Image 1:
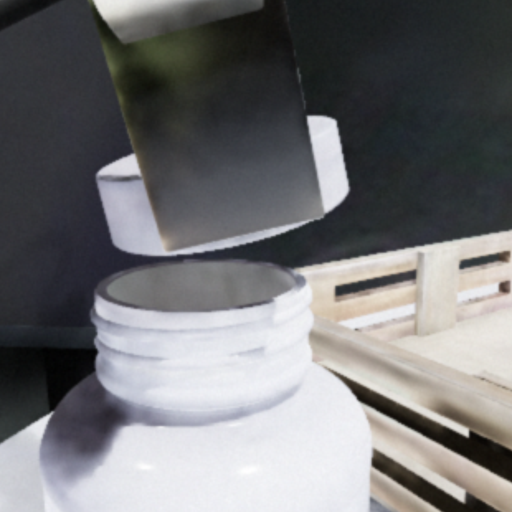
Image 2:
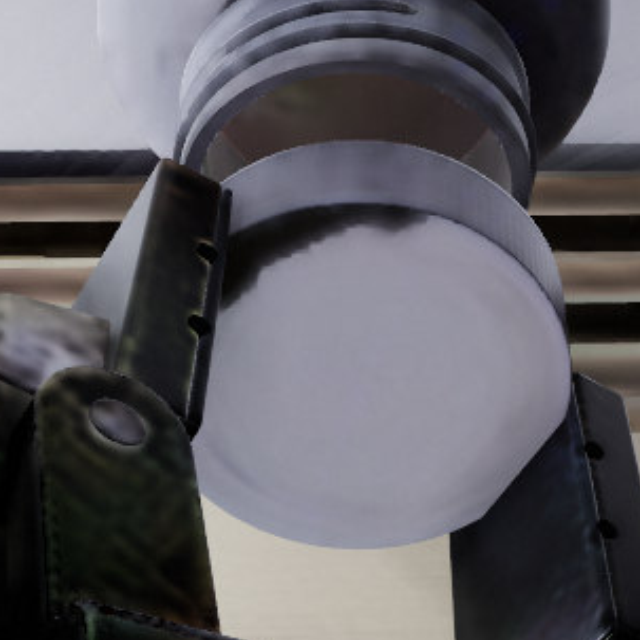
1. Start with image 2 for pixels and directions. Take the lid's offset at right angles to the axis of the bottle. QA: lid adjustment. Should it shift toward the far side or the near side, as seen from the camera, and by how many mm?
Near side, 5.7 mm
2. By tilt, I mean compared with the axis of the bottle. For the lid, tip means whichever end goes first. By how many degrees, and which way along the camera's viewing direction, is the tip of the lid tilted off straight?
13° away from the camera
